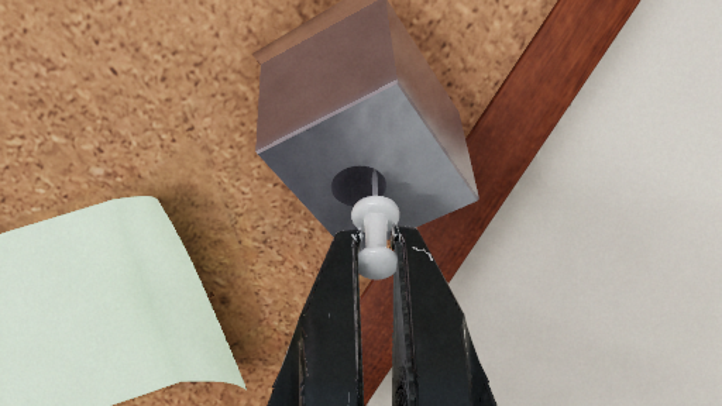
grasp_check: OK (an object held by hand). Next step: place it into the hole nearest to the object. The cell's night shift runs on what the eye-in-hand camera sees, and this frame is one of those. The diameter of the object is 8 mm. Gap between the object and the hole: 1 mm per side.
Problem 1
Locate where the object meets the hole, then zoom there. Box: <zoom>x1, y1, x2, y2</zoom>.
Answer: <zoom>290, 70, 500, 280</zoom>
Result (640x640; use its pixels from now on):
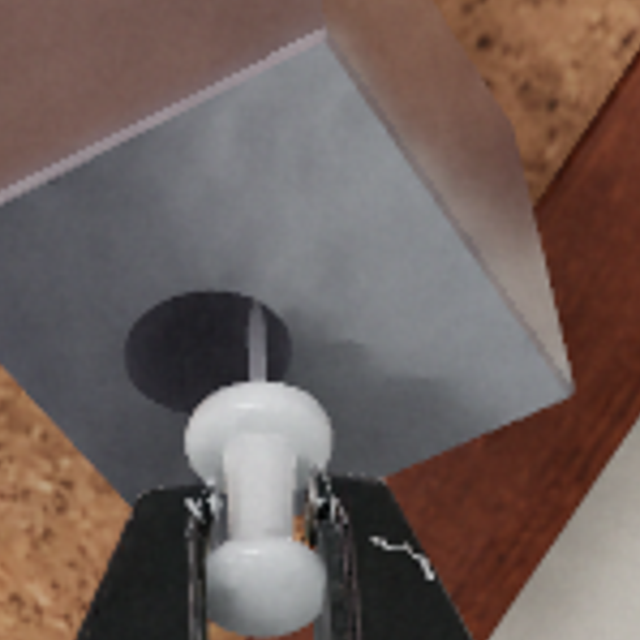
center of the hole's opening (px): [207, 353]
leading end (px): [255, 297]
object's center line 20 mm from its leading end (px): [261, 546]
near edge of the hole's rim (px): [201, 290]
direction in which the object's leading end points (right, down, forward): [0.00, -0.68, 0.73]
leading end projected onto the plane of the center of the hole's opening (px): [255, 297]

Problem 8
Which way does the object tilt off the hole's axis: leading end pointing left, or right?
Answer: right

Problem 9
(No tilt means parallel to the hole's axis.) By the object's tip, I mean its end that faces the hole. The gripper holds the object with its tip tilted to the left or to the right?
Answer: The tip is tilted to the right.

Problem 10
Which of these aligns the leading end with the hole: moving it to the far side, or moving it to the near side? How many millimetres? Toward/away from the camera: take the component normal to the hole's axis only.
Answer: far side, 4.1 mm

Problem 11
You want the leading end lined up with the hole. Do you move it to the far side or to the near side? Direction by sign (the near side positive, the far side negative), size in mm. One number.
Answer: -4.1

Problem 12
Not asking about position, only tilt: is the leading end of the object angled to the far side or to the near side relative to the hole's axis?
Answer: far side
